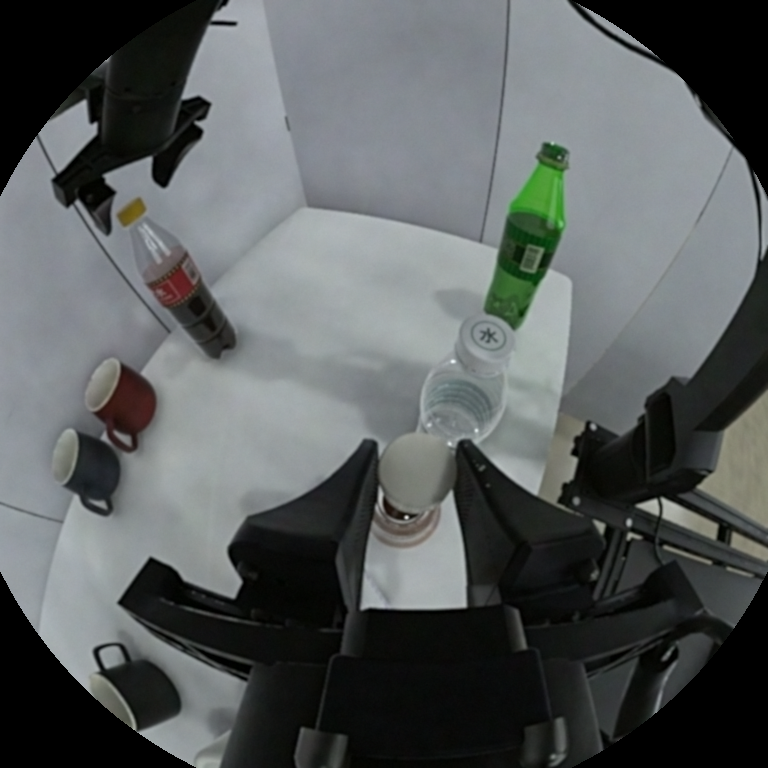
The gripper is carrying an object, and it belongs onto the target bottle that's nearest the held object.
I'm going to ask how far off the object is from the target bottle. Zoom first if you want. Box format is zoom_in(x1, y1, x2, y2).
zoom_in(330, 380, 510, 560)
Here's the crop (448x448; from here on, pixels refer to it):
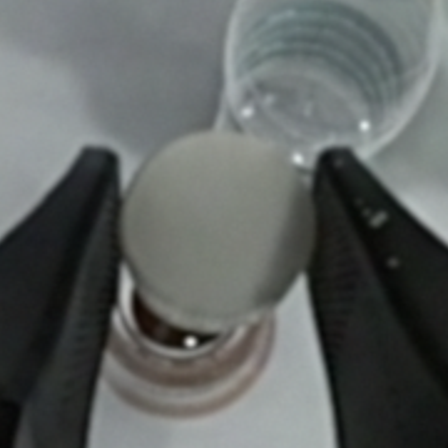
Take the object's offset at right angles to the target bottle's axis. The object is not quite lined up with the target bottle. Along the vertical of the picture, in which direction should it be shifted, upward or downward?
Downward
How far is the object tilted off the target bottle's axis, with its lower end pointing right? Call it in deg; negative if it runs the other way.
1
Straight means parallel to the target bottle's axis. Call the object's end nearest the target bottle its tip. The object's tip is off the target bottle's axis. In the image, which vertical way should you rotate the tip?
Up
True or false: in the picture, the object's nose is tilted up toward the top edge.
False
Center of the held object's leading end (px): x=214, y=243
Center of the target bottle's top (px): x=182, y=292
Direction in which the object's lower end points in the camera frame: [0.06, 0.53, 0.84]
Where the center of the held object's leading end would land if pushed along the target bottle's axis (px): x=213, y=245
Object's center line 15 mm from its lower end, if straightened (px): x=218, y=225
